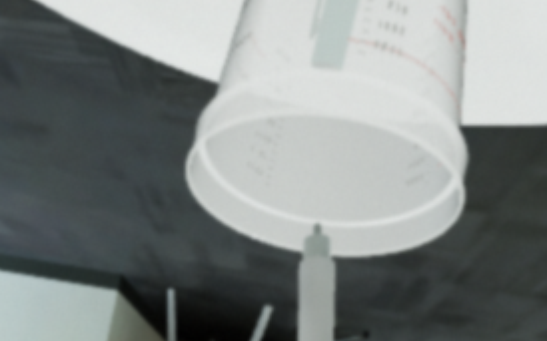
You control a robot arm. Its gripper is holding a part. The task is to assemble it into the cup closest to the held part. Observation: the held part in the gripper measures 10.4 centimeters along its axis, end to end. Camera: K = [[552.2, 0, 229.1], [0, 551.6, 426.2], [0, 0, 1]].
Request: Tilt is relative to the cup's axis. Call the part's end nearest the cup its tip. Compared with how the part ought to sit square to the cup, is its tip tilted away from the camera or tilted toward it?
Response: Away from the camera

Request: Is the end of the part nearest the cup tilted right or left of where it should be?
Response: left

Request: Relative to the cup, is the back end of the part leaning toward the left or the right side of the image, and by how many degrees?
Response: Toward the right side, 9 degrees

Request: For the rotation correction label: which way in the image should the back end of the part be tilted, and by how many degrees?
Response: Left, 9°
